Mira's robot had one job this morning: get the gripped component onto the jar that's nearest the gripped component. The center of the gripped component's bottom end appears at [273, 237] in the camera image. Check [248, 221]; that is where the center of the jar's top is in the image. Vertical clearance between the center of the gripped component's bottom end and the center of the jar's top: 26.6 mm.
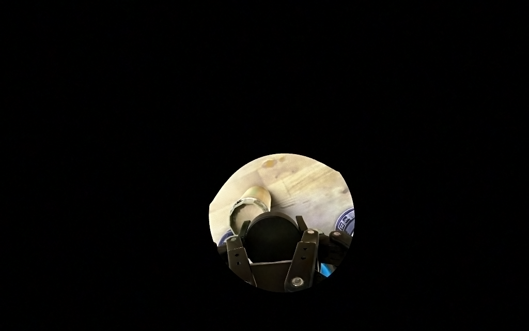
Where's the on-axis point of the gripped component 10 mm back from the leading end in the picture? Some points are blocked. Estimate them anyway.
[273, 242]
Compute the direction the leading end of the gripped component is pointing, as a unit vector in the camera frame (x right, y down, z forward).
[0.07, -0.06, 1.00]
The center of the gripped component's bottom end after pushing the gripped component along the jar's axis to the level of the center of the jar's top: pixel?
[273, 225]
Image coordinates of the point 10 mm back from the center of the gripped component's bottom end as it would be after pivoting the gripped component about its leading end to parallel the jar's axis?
[273, 242]
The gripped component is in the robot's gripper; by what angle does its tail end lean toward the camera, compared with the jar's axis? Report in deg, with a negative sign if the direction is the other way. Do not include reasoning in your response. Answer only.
0
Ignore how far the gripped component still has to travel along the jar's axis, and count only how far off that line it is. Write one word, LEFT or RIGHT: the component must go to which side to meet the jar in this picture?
LEFT
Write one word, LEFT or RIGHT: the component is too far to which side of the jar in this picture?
RIGHT
